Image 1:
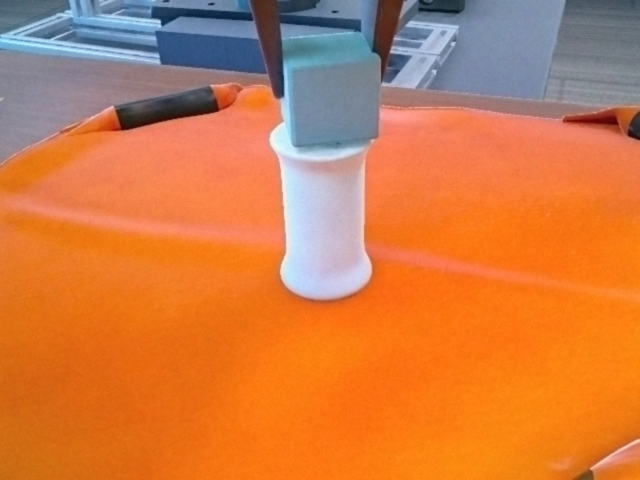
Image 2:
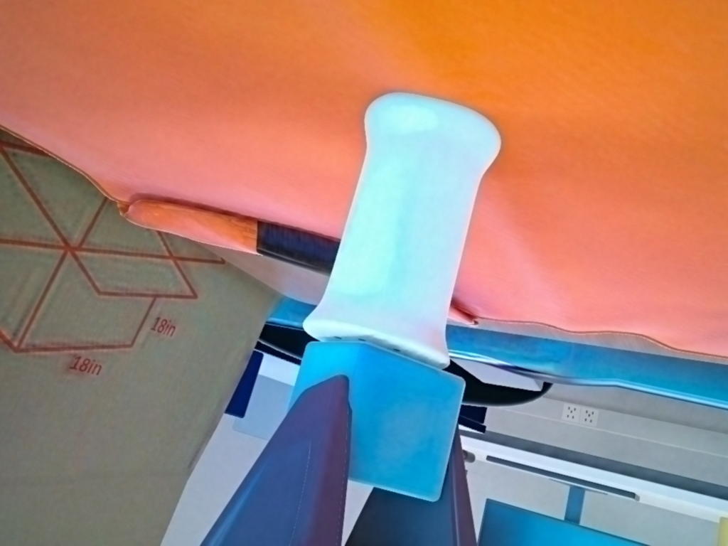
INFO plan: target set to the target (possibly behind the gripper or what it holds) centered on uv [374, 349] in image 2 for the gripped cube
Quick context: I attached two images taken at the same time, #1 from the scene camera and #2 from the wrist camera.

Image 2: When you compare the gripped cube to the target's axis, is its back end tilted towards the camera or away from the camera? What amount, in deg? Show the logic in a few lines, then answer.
If it were straight, the gripped cube would be seen about 82° from end-on
It's seen about 82° from end-on
Its back end leans 82 - 82 = 0°
Final answer: 0°
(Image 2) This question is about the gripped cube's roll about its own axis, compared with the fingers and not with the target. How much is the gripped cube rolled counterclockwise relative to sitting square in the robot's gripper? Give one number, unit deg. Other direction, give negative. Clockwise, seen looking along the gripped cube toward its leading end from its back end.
5
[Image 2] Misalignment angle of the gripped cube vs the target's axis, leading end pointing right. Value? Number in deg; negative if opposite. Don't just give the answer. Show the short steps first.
Leading end at [384, 358]
20 mm back along its center line: [357, 462]
If it were straight, that would be at [357, 462]
The difference has a component of 0.1 px right
At about 5.41 px/mm, that's 0.1 / 5.41 = 0.0 mm
Its back end leans asin(0.0 / 20) = 0° that way
Final answer: 0
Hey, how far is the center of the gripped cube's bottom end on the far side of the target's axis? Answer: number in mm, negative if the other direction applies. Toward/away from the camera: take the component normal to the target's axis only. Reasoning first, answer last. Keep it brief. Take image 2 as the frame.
Image 2: leading end at [384, 358], target at [374, 349]
Image 1: leading end at [328, 127], target at [321, 133]
Let g be the gap along the axis, d the offset away from image 2's camera, and s the offset to the right in image 2
s ≈ 2.4 mm
In image 2 it looks 1.1 mm out along the axis: 0.99 g + 0.15 d = 1.1
In image 1 it looks 2.1 mm across the axis (right is positive): 0.65 d + 0.76 s = 2.1
Solving: g = 1.0 mm, d = 0.4 mm
Final answer: 0.4
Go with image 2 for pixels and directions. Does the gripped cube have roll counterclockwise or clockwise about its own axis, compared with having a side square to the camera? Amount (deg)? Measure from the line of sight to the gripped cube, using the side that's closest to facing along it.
clockwise, 32°
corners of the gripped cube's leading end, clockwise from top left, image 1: [281, 115], [361, 107], [380, 140], [292, 150]
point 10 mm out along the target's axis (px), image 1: [320, 99]
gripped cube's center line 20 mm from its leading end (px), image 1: [326, 57]
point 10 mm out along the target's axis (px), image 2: [360, 400]
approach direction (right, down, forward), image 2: [0.26, -0.93, 0.26]
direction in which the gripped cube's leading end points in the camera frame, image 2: [0.26, -0.93, 0.26]
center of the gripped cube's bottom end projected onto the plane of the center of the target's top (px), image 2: [386, 353]
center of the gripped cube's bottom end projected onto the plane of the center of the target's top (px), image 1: [328, 130]
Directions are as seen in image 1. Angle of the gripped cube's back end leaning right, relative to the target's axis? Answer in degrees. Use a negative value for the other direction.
0
